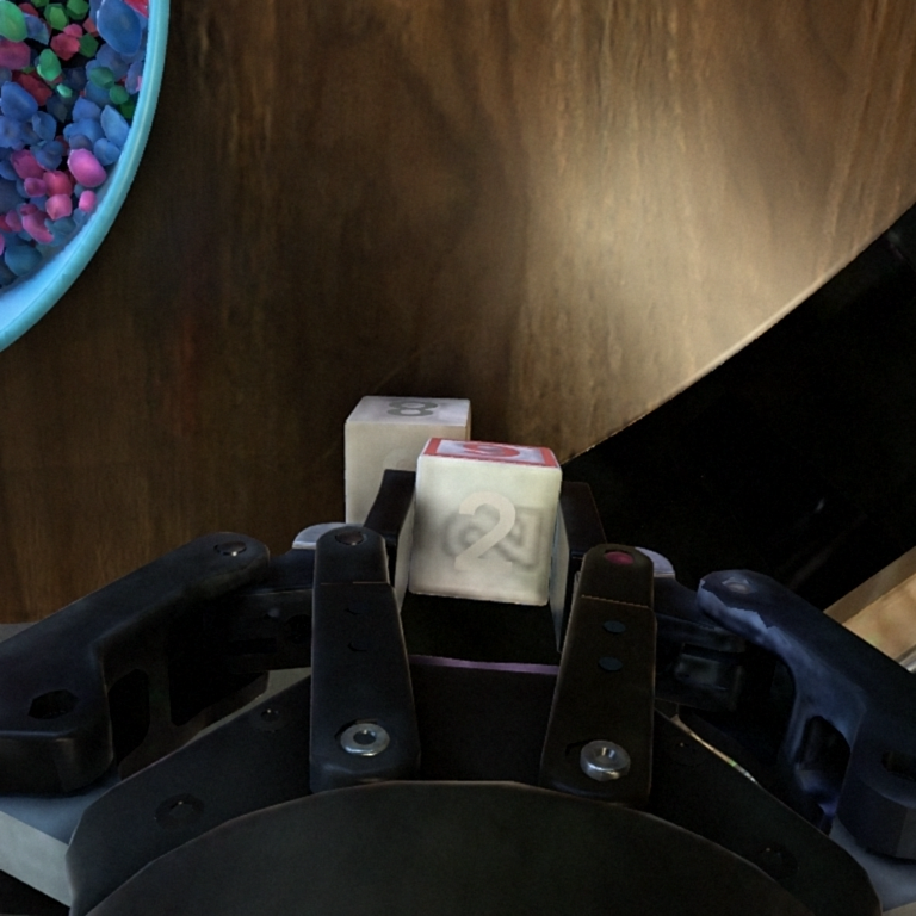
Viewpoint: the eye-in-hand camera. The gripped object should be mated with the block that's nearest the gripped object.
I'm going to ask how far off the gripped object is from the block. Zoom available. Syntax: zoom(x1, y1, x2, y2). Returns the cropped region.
zoom(220, 270, 740, 790)
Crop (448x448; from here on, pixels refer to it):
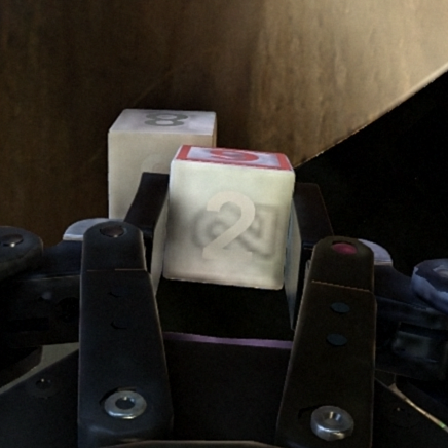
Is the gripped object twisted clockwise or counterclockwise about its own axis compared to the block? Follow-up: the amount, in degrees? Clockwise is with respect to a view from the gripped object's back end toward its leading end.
clockwise, 3.5 degrees
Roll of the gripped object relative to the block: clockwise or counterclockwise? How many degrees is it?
clockwise, 3.5 degrees
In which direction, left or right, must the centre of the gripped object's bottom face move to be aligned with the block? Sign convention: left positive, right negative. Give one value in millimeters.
19.8
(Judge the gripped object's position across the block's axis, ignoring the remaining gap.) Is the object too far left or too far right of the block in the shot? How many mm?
Right, 19.8 mm
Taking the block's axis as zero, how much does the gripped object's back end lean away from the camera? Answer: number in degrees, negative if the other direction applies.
-7.8
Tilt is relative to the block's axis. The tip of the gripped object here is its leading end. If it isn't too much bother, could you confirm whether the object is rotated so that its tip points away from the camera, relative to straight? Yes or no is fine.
Yes
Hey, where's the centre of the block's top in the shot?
(159, 183)
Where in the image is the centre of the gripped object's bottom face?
(228, 201)
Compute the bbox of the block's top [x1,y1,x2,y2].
[107, 130, 213, 234]
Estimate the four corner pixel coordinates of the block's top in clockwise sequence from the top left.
(107, 130), (213, 133), (210, 234), (108, 230)
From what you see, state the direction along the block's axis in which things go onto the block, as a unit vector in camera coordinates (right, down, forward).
[0.05, -0.28, 0.96]
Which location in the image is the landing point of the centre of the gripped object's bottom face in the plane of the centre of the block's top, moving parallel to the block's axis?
(228, 197)
